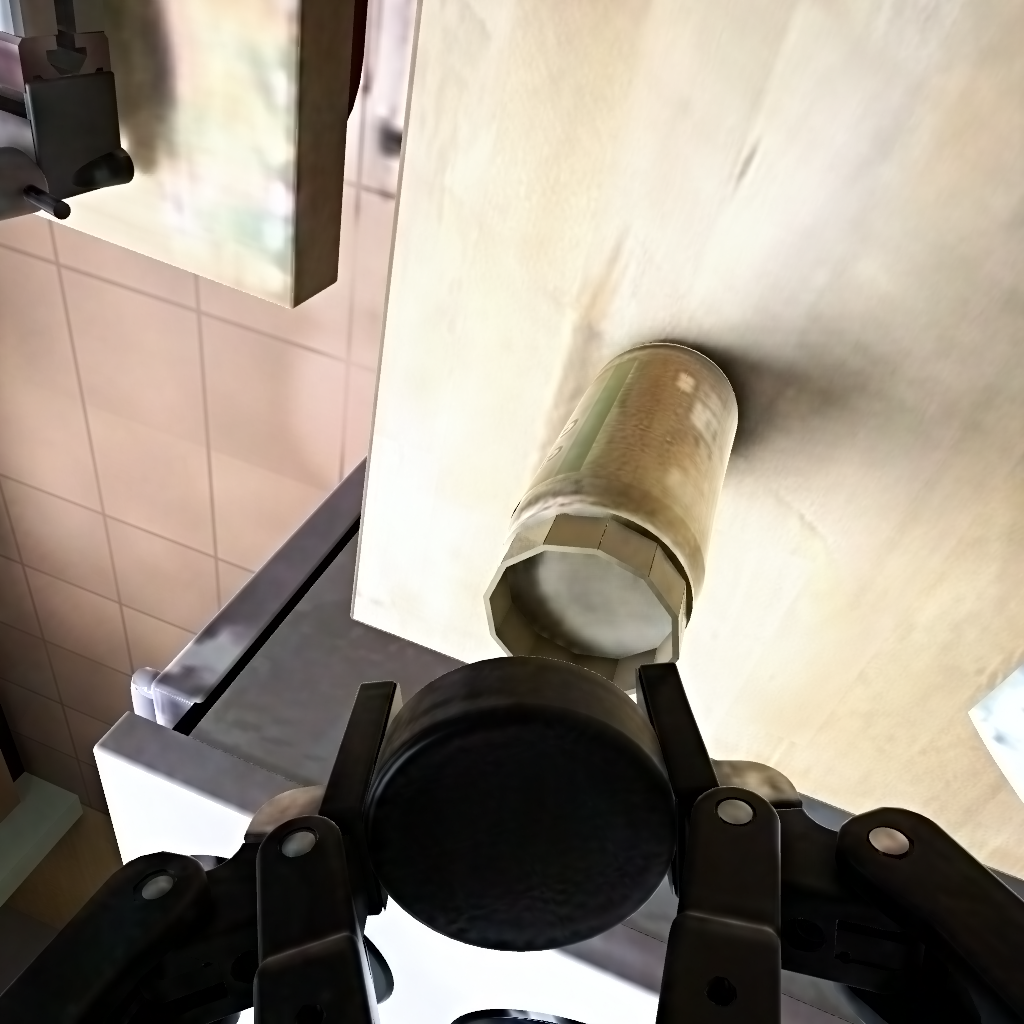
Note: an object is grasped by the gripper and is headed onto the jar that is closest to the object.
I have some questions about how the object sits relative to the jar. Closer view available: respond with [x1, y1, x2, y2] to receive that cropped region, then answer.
[310, 460, 810, 960]
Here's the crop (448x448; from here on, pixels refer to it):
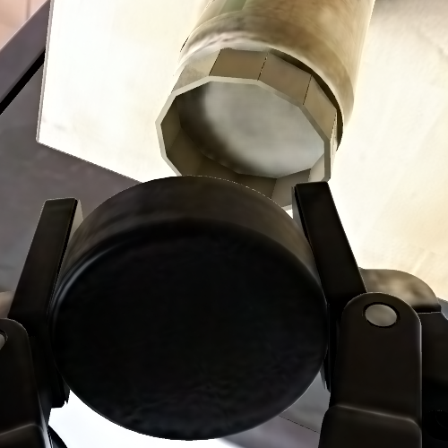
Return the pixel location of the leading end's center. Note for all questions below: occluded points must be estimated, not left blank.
(188, 282)
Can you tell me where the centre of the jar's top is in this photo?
(240, 149)
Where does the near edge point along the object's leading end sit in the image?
(217, 173)
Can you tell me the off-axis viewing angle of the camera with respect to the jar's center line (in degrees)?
44.4
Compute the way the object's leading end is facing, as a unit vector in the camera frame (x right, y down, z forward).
[0.01, -0.35, 0.94]
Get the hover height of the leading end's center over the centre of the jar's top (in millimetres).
39
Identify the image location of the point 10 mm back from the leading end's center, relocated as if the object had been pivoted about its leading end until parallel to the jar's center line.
(171, 328)
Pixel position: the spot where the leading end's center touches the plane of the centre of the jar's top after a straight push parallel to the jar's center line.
(238, 147)
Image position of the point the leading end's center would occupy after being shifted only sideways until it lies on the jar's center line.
(191, 285)
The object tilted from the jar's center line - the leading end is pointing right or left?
left
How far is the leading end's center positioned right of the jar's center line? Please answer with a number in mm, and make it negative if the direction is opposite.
-1
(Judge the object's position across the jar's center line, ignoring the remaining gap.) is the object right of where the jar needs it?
no
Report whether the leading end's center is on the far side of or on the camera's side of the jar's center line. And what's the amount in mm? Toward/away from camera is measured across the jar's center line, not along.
0 mm
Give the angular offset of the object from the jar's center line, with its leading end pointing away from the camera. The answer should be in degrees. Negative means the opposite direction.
18.1
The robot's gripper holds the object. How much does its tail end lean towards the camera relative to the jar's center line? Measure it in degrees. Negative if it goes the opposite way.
18.1
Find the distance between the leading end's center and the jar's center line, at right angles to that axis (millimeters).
1
